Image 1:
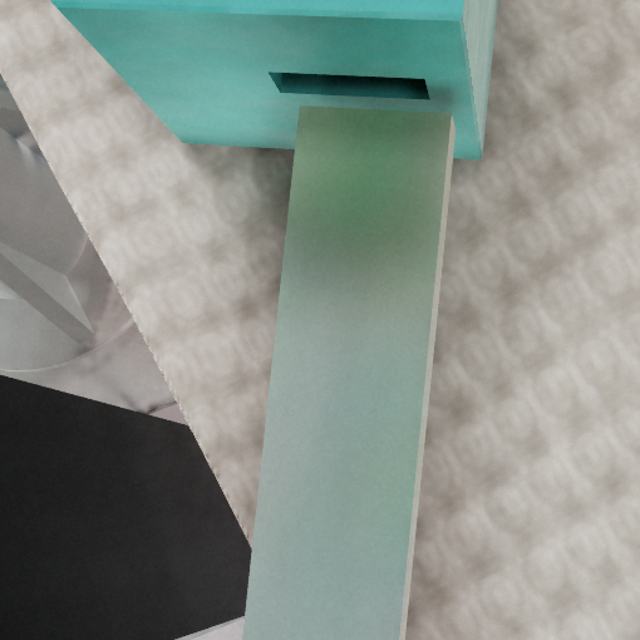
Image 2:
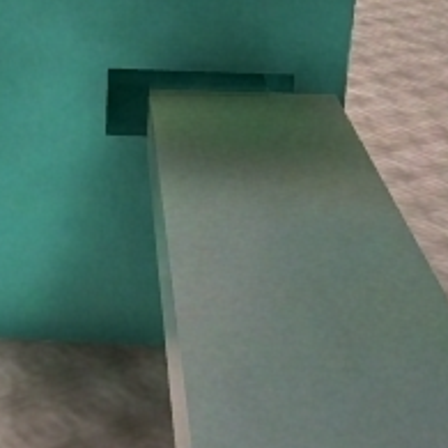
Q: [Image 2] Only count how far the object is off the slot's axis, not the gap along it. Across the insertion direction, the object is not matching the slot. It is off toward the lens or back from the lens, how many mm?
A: Back from the lens, 2 mm.
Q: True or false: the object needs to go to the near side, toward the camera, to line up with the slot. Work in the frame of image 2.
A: True
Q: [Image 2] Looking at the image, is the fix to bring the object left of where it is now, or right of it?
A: The fix is to bring it left.
